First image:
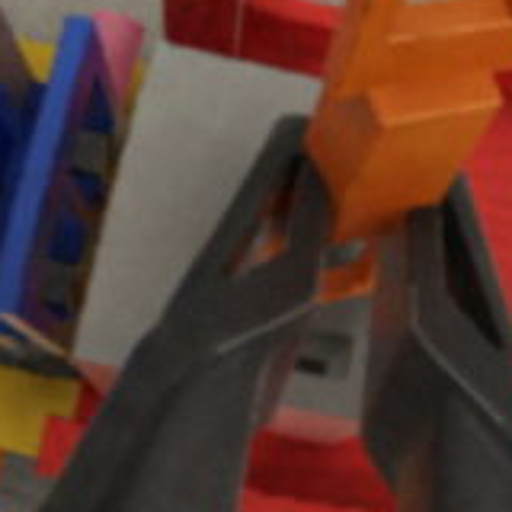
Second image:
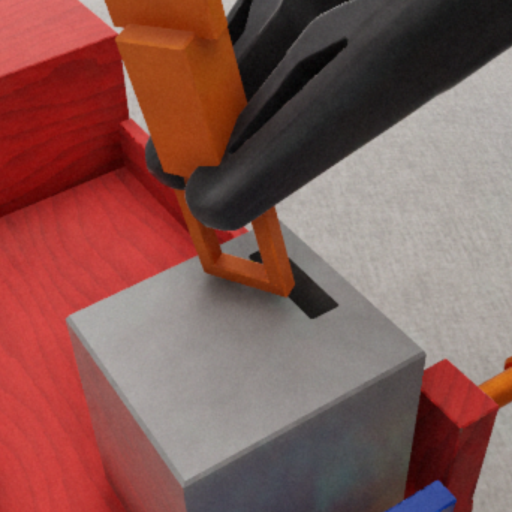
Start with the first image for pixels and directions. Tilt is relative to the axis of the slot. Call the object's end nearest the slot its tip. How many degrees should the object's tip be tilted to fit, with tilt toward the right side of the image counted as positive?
3°
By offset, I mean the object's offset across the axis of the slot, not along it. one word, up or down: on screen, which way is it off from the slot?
up
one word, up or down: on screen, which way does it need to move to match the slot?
down
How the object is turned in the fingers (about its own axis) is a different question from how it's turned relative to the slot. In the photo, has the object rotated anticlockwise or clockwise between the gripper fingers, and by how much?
It has rotated 28° anticlockwise between the fingers.
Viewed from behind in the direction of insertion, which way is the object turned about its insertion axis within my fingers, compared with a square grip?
Anticlockwise
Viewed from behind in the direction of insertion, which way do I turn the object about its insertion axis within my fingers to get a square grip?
Clockwise
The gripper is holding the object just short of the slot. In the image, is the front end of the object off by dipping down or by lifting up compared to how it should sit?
down
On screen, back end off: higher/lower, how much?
Higher, 10°
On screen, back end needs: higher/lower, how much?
Lower, 10°
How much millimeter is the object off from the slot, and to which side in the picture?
4 mm to the right
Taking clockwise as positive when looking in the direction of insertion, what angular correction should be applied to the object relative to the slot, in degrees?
27°
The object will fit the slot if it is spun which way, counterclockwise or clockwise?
clockwise
